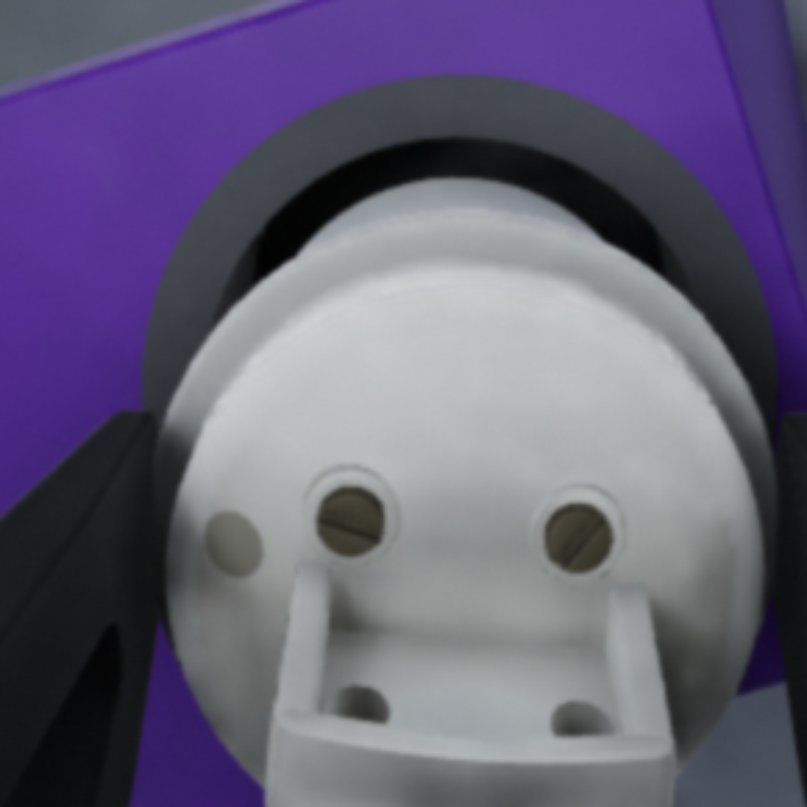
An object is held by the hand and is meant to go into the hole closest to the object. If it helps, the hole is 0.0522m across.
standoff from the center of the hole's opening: 1 mm
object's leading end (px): (455, 369)
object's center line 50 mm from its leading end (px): (470, 663)
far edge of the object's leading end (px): (454, 560)
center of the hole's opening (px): (458, 390)
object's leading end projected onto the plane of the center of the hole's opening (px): (455, 365)
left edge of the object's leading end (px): (257, 369)
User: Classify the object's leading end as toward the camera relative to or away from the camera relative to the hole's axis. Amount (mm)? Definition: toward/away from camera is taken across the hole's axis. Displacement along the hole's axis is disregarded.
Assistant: toward, 3 mm
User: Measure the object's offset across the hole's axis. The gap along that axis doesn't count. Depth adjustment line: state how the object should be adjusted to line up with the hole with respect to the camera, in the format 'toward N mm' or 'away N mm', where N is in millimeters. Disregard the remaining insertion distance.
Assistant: away 3 mm
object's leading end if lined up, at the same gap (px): (458, 395)
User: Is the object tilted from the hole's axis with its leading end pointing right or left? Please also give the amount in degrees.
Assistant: left, 1°
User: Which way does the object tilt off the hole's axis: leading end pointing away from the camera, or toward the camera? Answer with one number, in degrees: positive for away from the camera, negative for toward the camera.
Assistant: -1
